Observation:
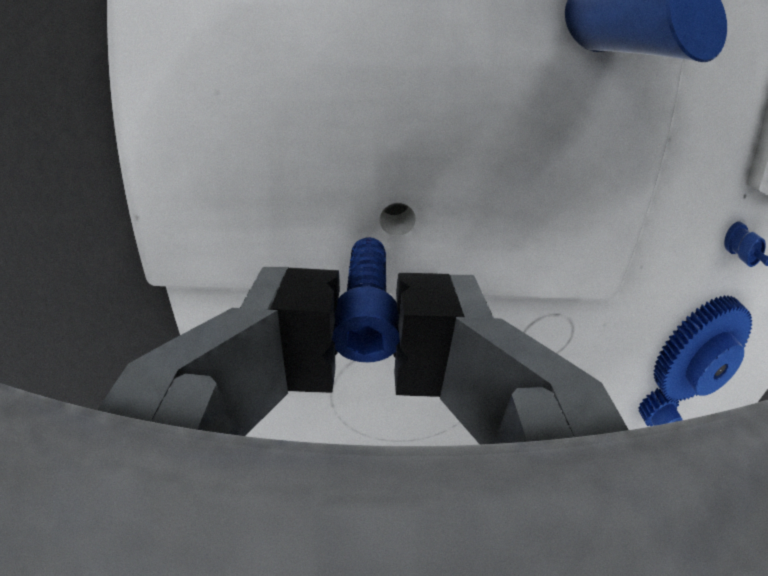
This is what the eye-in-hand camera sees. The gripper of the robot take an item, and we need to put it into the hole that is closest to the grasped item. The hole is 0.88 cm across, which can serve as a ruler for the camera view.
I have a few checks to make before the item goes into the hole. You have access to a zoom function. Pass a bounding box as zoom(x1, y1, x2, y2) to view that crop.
zoom(270, 170, 480, 380)
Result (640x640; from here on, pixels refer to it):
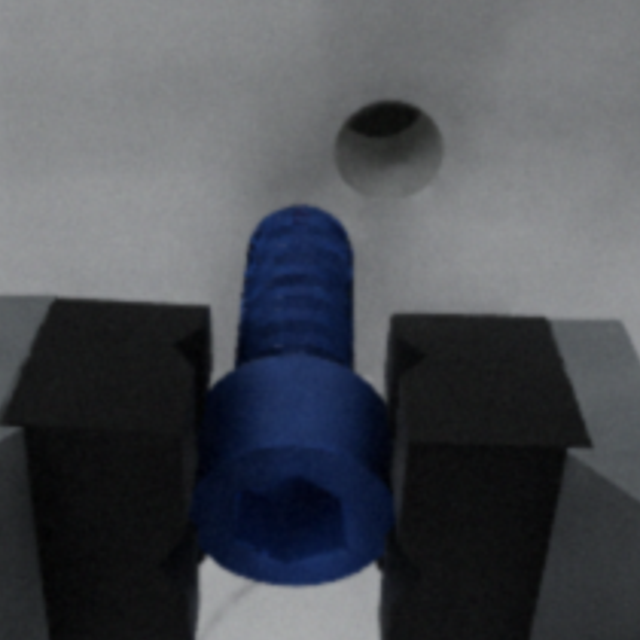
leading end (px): (301, 249)

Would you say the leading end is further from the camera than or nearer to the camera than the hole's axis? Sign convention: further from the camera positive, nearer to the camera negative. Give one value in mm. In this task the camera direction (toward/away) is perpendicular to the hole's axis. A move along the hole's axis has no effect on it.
4

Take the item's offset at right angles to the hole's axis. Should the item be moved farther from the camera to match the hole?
No
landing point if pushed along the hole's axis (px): (301, 203)
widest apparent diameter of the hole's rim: 107 px
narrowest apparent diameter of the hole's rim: 98 px

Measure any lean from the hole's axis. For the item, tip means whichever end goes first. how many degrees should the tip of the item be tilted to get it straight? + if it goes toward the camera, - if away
-6.1°
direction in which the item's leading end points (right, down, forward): [-0.01, -0.64, 0.77]
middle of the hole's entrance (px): (389, 152)
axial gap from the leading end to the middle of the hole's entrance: 8 mm

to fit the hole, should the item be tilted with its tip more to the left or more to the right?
left

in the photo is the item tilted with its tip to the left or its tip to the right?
right
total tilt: 6.4°
